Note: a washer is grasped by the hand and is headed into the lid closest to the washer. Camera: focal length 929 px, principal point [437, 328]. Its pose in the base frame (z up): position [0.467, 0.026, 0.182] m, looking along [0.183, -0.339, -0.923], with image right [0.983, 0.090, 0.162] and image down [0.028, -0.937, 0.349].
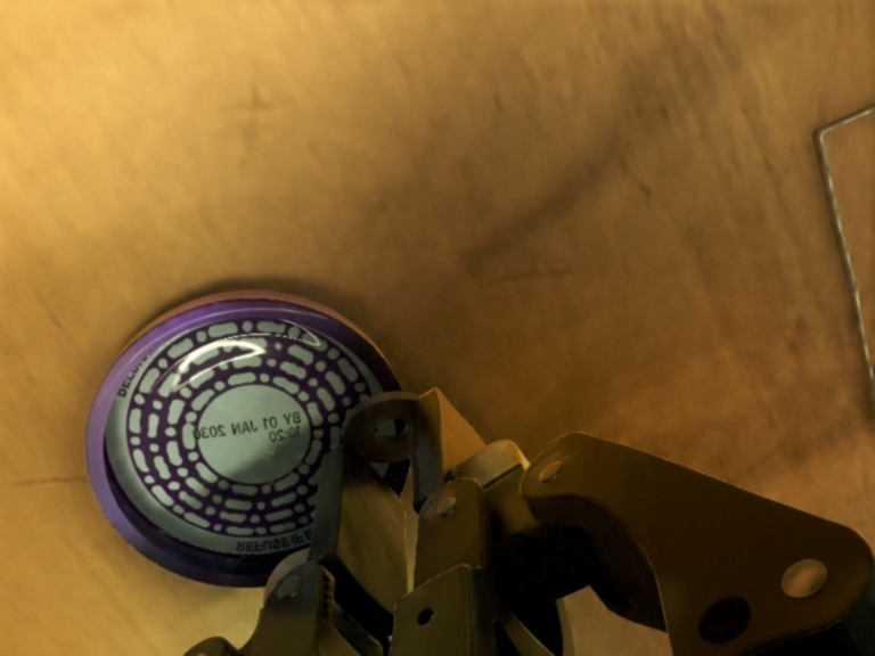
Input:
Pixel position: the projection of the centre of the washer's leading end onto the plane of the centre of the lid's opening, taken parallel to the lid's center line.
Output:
[387, 415]
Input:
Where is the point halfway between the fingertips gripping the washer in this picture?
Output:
[411, 450]
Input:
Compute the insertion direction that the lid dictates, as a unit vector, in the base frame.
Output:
[0.00, 0.00, -1.00]
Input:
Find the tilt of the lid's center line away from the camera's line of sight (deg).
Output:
28°
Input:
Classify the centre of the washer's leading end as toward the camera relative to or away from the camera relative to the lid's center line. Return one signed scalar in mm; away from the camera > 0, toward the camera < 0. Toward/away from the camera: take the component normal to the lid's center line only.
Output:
-5
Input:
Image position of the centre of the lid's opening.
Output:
[253, 451]
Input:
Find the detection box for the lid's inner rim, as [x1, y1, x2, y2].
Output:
[103, 317, 395, 573]
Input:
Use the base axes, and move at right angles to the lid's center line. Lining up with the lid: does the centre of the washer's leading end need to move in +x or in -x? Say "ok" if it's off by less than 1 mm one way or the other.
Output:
-x
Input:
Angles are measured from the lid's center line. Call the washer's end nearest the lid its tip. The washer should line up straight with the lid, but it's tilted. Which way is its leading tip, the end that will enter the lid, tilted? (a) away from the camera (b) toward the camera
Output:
b
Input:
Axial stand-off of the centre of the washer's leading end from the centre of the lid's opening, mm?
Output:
4 mm
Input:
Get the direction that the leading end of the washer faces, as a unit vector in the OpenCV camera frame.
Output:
[-0.22, -0.66, 0.72]
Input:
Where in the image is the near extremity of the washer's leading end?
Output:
[389, 390]
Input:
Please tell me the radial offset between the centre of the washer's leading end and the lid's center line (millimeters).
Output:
29 mm
